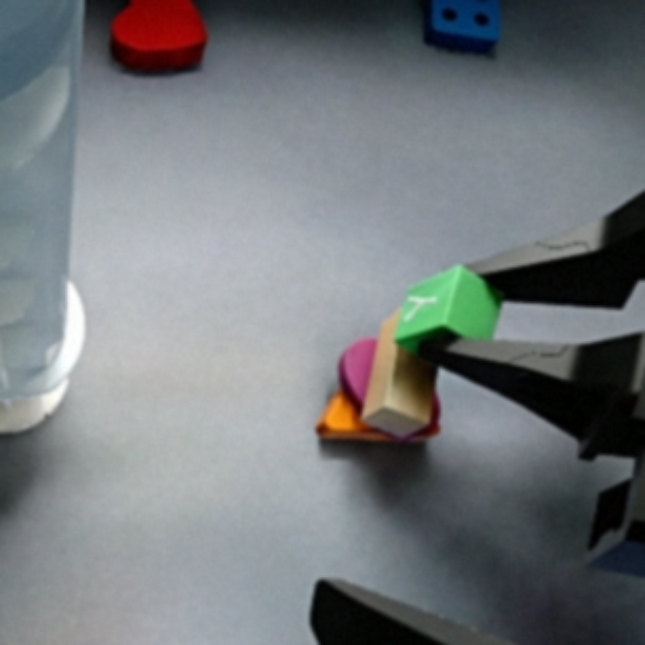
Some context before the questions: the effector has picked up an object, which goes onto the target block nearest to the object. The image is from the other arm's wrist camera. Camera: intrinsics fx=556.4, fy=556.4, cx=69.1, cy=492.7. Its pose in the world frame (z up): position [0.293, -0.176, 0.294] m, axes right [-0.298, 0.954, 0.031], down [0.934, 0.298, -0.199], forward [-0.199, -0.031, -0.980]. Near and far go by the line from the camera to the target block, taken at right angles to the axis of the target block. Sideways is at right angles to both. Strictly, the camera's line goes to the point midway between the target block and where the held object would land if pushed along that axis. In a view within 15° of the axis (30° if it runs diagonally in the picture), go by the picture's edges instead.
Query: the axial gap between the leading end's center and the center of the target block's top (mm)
9.0 mm
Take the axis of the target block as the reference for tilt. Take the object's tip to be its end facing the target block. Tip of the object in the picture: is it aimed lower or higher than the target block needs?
higher
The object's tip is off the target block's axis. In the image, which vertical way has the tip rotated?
Up
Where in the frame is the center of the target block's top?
[418, 362]
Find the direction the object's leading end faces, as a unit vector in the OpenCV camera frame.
[-0.28, 0.02, 0.96]
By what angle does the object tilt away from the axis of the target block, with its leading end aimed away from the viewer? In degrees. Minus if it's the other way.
-7
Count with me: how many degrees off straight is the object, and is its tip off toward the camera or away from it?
7 degrees, toward the camera.
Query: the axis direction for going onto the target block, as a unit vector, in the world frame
[0.00, 0.00, -1.00]
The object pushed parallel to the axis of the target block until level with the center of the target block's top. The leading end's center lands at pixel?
[409, 336]
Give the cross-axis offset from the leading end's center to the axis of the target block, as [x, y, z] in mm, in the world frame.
[12.0, 6.4, 0.0]
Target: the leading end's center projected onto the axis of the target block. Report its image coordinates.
[430, 354]
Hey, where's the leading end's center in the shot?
[421, 327]
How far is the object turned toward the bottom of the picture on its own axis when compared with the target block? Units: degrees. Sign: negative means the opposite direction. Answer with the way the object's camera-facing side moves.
-2
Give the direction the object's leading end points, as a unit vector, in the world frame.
[-0.09, -0.29, -0.95]
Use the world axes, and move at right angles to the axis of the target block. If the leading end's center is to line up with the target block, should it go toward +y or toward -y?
+y
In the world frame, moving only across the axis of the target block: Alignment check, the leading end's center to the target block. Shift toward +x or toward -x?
+x
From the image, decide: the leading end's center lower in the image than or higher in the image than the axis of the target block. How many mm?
higher, 12.4 mm
